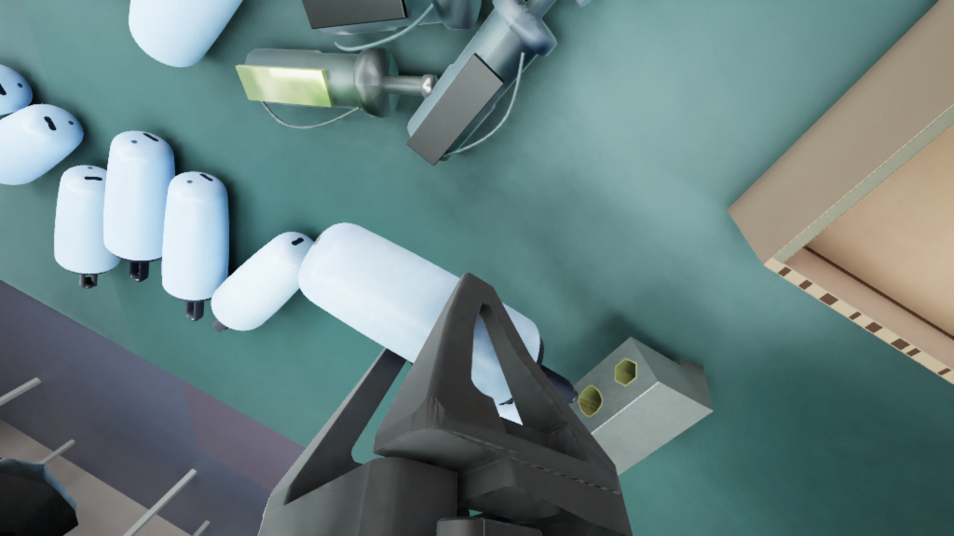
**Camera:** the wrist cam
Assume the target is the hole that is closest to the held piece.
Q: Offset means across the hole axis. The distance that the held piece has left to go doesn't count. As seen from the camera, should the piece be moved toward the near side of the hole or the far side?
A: far
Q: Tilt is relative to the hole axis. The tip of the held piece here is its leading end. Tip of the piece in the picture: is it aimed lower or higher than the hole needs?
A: lower
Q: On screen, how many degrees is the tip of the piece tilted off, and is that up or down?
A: 3.9°, down
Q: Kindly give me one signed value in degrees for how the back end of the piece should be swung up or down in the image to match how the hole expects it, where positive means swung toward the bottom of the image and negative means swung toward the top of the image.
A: +3.9°
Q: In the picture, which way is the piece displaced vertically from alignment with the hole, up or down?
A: Down
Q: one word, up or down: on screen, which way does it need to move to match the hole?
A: up
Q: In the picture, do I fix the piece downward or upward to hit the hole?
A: Fix it upward in the picture.
